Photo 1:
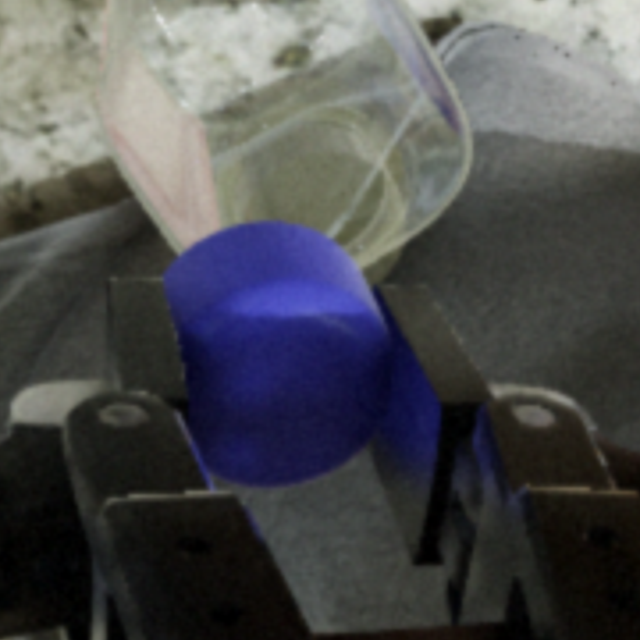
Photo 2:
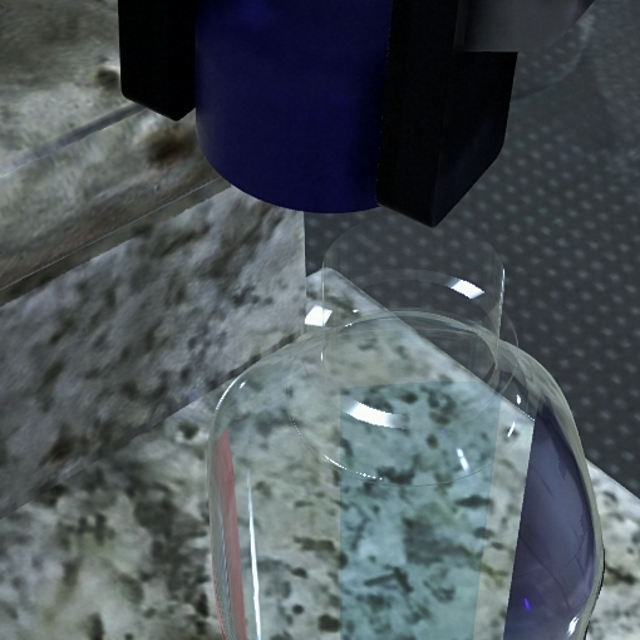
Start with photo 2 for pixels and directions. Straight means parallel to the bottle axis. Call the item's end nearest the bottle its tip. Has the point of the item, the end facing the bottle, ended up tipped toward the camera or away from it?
Away from it
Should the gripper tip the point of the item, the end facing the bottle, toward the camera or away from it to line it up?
Toward the camera
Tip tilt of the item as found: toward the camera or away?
As found, the tip is tilted 3.2° away from the camera.
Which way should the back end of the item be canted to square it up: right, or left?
It should be canted left.
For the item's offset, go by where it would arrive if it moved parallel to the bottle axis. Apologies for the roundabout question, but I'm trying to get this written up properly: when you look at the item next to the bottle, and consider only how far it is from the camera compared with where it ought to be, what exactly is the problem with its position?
It's too far from the camera
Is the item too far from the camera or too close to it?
Too far from the camera, by 1.5 mm.
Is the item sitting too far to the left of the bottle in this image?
Yes
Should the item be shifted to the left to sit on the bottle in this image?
No
